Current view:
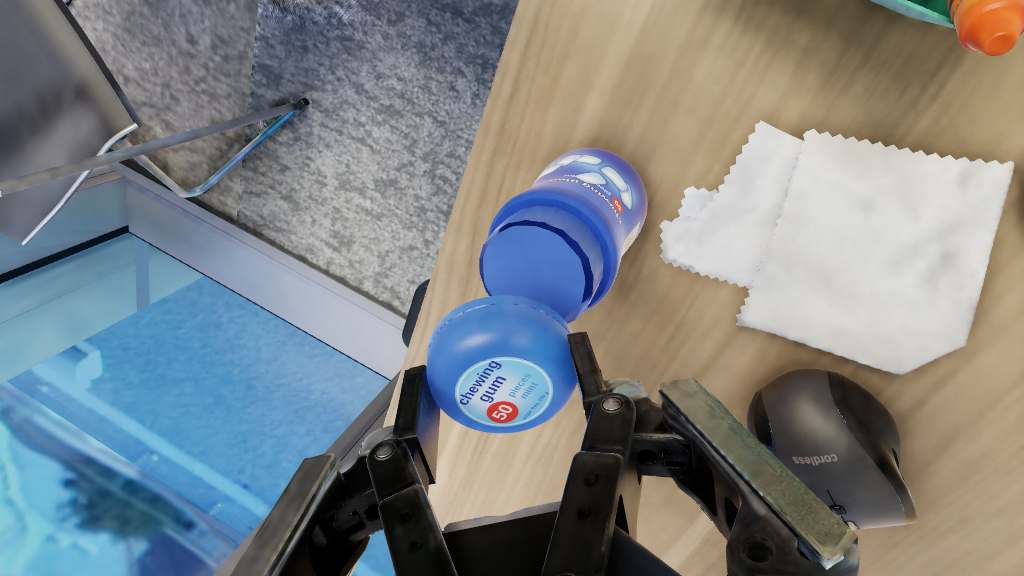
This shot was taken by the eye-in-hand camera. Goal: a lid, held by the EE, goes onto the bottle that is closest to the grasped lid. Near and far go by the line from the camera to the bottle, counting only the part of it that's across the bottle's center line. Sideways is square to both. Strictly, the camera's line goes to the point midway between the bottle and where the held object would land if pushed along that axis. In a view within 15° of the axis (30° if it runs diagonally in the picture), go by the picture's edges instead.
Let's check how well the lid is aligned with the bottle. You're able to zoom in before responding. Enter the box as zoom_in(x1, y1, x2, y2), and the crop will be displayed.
zoom_in(350, 170, 650, 470)
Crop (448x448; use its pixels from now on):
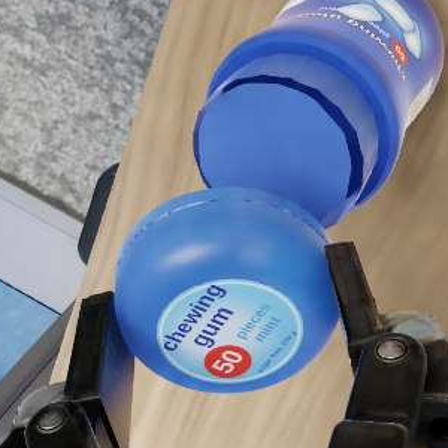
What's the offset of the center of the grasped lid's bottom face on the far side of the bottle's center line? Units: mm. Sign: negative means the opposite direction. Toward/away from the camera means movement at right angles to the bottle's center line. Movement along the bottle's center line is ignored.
+18
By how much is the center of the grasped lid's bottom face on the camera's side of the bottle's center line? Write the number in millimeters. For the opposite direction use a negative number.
-18
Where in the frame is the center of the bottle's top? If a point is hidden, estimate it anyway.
[272, 159]
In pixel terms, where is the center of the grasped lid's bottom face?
[226, 273]
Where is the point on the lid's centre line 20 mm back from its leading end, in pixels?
[229, 331]
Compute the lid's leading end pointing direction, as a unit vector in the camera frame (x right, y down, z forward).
[-0.05, -0.57, 0.82]
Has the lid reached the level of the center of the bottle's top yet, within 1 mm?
No
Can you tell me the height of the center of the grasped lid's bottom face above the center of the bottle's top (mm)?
27 mm
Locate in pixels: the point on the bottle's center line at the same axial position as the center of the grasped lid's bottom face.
[234, 207]
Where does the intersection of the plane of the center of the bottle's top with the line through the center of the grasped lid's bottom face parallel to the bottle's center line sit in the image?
[262, 221]
